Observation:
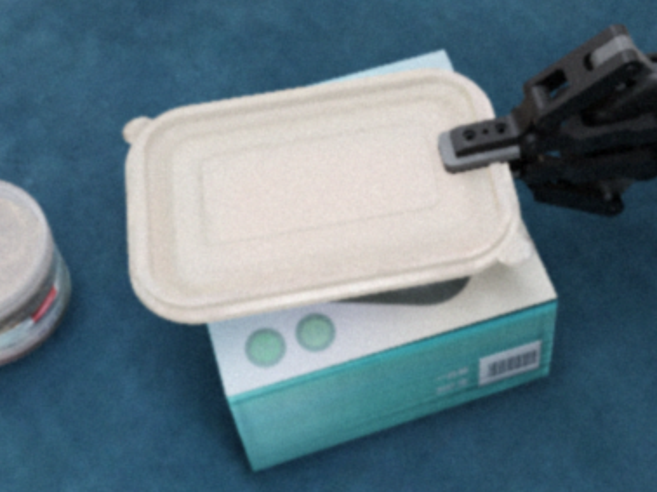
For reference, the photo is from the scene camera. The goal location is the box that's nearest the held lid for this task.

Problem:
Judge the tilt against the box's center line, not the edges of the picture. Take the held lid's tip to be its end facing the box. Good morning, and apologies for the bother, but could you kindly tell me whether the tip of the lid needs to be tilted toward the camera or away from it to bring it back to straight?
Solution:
Away

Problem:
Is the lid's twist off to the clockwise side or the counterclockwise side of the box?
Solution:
clockwise

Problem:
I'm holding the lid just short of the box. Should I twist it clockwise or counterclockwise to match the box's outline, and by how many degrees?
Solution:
Counterclockwise, 9 degrees.

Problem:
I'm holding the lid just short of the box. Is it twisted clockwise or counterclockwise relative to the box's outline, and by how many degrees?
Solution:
Clockwise, 9 degrees.

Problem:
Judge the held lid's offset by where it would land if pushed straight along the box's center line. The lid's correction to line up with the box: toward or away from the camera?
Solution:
Away

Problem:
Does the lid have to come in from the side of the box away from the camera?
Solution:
No

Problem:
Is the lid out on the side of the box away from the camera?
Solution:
No

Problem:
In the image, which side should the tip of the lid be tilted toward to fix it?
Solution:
Left

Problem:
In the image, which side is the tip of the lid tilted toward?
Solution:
Right

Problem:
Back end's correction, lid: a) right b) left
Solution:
a

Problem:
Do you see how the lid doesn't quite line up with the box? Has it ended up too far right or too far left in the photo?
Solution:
It's ended up too far left.
